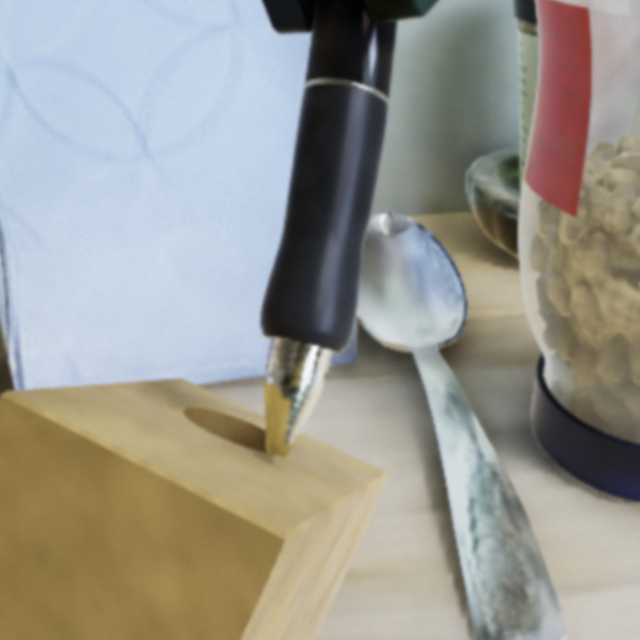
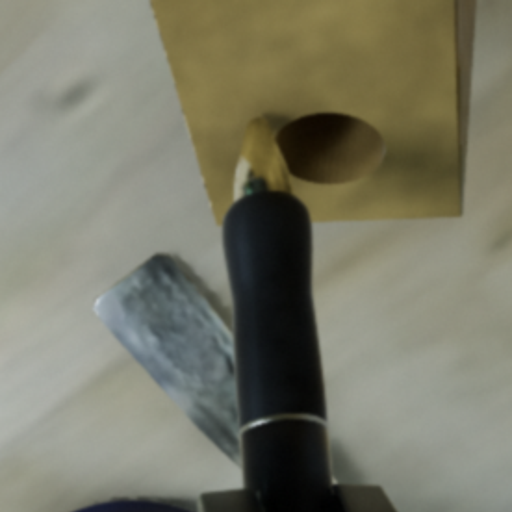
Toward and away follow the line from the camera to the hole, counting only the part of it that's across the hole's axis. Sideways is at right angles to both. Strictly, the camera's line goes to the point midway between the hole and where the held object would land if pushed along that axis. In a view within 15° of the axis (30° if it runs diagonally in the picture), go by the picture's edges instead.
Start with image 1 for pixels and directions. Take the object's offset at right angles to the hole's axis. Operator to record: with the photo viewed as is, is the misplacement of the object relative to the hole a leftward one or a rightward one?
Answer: Rightward
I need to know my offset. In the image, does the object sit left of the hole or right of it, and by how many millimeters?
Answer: Right of it, 6.1 mm
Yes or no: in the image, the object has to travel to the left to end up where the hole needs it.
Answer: Yes
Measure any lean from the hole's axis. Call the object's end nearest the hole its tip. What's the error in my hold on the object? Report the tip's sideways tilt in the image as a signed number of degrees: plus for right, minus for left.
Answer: 7°
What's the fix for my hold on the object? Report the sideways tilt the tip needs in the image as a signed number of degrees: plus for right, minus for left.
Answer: -7°
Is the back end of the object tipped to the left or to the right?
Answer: left
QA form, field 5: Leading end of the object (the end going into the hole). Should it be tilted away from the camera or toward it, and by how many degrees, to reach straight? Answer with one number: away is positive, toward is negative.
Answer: 9°
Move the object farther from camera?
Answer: Yes
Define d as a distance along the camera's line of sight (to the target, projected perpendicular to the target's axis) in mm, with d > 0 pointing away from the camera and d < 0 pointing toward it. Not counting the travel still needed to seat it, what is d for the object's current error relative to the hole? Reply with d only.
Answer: -10.4
